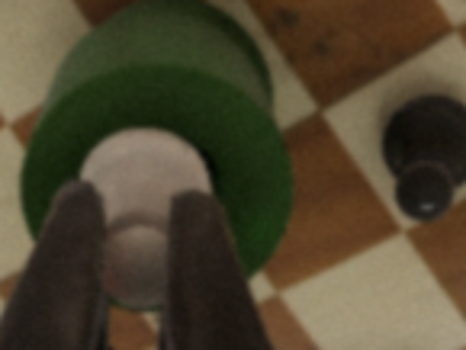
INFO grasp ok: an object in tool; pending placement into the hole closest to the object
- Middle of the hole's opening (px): [157, 196]
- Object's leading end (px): [144, 186]
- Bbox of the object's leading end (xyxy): [79, 127, 209, 241]
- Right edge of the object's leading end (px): [210, 186]
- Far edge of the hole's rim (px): [156, 256]
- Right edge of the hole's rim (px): [224, 196]
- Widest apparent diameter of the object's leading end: 130 px
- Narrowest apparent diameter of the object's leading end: 115 px
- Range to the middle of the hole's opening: 12.2 cm
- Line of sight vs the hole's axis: 22.2°
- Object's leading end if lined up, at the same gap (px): [157, 199]
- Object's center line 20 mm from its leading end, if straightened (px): [143, 256]
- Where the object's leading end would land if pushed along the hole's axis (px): [144, 183]
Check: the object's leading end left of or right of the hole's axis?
Left
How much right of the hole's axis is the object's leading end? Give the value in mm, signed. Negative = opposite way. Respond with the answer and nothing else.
-2
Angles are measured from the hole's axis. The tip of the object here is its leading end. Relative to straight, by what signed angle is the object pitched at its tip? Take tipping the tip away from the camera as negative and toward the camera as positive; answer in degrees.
+4.2°
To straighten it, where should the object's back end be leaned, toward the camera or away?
It should be leaned toward the camera.
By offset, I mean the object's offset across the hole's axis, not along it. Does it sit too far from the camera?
No.
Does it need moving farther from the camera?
Yes.
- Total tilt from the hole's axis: 4.3°
